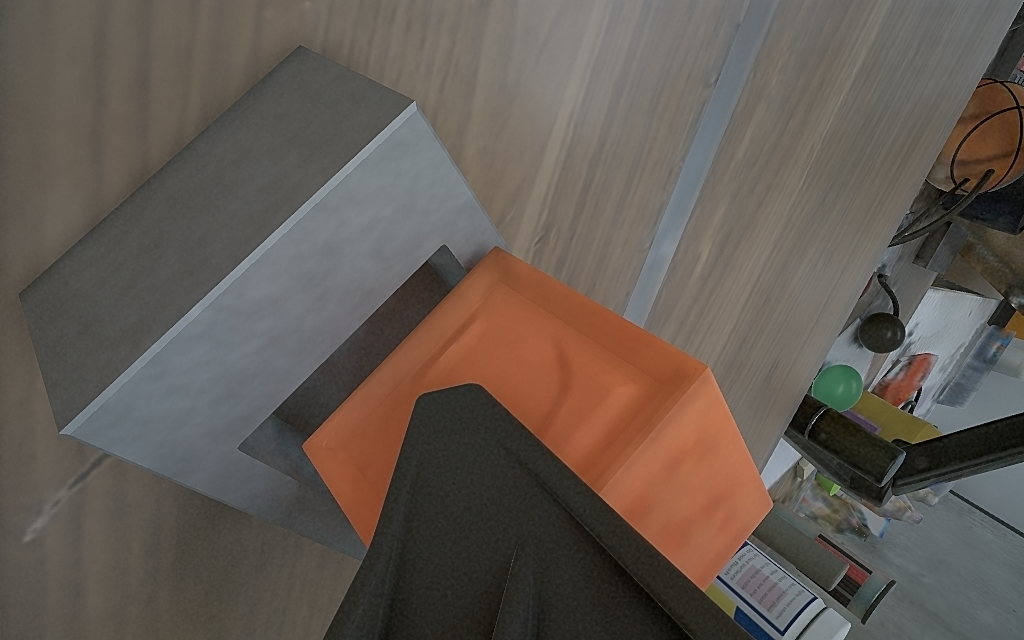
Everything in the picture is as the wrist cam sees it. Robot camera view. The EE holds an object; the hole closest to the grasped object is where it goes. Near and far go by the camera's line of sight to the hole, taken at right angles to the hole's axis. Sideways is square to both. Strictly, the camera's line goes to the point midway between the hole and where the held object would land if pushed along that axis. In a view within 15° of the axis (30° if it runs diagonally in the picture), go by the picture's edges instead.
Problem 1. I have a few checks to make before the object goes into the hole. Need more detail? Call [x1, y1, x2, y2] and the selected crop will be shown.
[130, 60, 700, 630]
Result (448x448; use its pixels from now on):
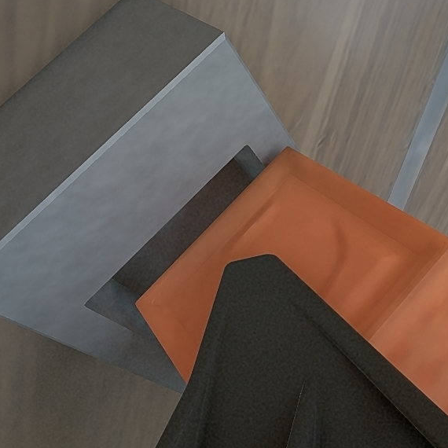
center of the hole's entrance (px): (224, 269)
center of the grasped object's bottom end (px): (266, 272)
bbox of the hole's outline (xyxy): [82, 143, 323, 369]
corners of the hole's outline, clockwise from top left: (82, 305), (247, 143), (323, 244), (205, 369)
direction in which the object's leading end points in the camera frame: [-0.58, -0.40, 0.71]
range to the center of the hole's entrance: 14.7 cm

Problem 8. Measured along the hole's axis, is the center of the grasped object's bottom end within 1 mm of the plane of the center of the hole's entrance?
no
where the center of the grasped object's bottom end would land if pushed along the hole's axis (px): (250, 256)

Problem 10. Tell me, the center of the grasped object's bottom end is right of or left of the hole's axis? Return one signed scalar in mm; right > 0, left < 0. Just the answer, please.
8

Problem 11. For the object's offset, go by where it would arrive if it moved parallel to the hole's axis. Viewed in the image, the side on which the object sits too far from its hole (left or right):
Right

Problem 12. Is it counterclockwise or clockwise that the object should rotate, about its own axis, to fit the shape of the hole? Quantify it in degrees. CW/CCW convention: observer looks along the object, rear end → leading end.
0°

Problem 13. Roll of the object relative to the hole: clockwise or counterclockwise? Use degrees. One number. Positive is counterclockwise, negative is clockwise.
0

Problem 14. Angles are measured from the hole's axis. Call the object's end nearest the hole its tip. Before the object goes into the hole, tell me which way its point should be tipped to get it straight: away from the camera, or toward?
Toward
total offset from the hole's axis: 9 mm
